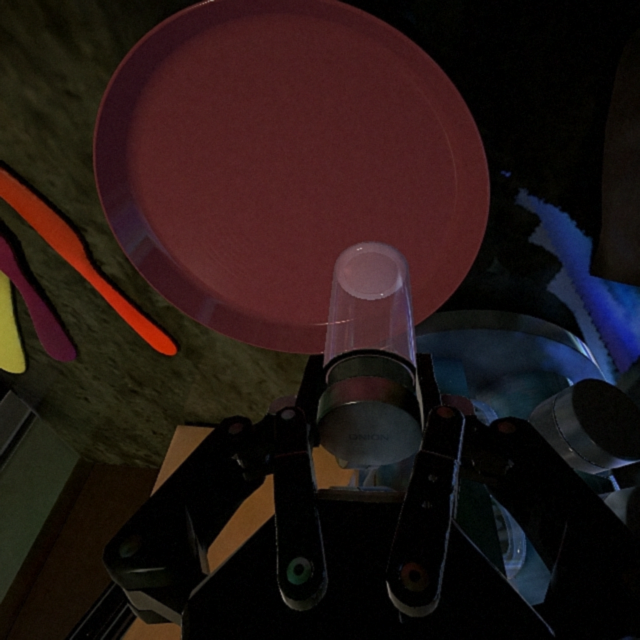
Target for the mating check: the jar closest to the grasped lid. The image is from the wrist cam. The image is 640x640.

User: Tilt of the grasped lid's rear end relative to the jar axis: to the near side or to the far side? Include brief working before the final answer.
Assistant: If it were straight, the grasped lid would be seen about 59° from end-on
It's seen about 51° from end-on
Its rear end leans 59 - 51 = 8° to the near side, so its leading end points to the far side
Final answer: near side
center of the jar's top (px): (369, 400)
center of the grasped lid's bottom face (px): (368, 411)
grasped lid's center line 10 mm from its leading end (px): (368, 430)
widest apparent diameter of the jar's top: 88 px
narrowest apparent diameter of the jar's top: 48 px
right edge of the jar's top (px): (414, 402)
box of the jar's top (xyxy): [326, 374, 414, 423]
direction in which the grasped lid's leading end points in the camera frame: [0.11, -0.62, 0.77]
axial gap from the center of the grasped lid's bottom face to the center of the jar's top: 3.2 mm
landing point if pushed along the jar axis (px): (368, 404)
